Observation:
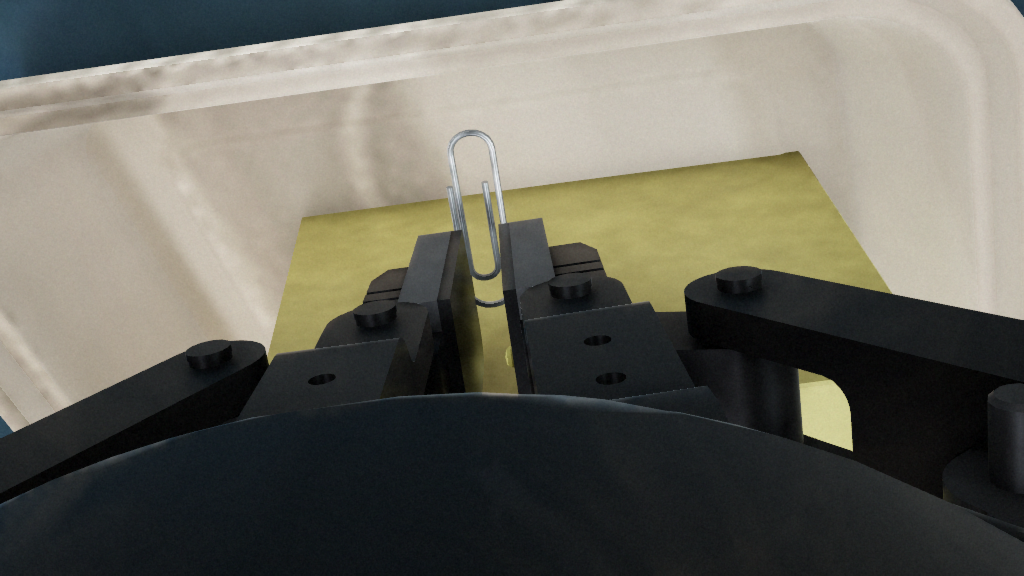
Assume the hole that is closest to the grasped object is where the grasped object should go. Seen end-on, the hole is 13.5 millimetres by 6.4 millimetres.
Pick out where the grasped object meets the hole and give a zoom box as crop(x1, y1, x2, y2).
crop(360, 90, 690, 420)
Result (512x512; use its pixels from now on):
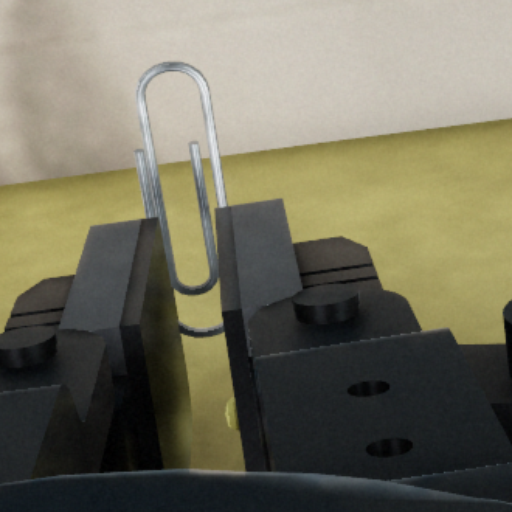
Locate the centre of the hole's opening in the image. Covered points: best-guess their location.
(289, 406)
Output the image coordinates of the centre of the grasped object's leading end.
(208, 336)
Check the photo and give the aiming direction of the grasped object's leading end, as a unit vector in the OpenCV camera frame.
[0.13, 0.85, 0.52]
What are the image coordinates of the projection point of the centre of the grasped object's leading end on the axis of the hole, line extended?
(276, 312)
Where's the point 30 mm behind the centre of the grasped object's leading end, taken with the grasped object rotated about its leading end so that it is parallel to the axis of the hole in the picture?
(164, 60)
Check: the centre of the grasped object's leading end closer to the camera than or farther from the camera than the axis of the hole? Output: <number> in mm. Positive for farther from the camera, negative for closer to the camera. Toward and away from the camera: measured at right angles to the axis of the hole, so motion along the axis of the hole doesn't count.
-2.7
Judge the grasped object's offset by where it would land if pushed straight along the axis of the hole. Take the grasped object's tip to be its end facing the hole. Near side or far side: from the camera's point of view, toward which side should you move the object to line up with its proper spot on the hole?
Far side
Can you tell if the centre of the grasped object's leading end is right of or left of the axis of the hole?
Left
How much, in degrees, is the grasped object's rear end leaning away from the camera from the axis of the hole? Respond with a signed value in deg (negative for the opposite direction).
-0.7
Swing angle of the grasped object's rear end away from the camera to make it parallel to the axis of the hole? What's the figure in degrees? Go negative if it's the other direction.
0.7
